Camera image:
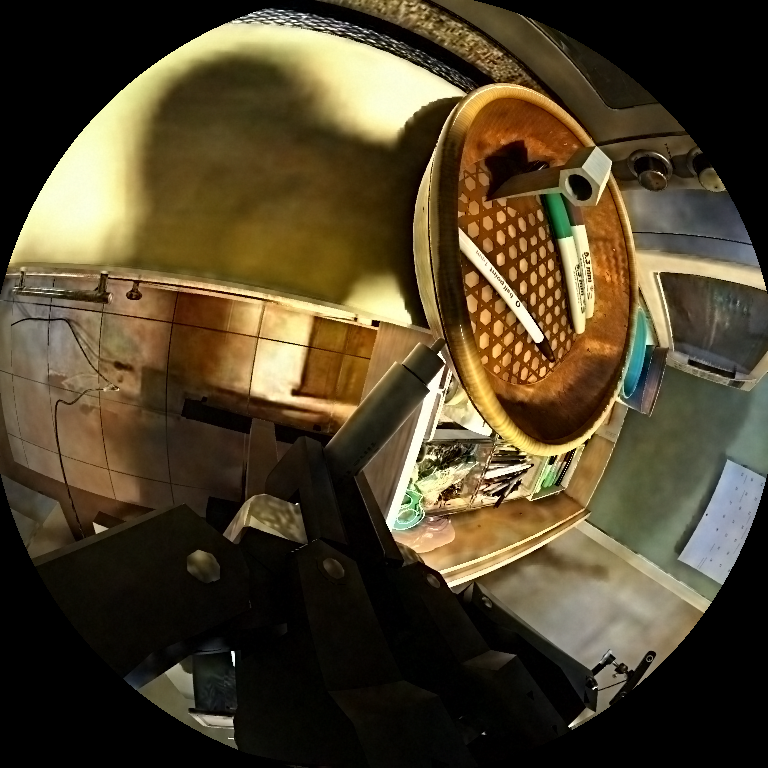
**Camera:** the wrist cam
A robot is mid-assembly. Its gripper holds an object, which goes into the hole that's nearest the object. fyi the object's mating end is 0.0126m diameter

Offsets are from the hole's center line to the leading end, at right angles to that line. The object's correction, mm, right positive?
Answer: 6.6 mm

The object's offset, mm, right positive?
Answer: -6.6 mm

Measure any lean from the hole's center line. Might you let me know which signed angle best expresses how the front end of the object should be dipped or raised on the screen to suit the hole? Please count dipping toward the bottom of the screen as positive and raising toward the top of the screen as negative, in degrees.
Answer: +5°

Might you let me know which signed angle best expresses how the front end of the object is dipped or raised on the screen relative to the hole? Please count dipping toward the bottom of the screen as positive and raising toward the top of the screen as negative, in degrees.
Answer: -5°

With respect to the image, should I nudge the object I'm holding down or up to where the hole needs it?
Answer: down
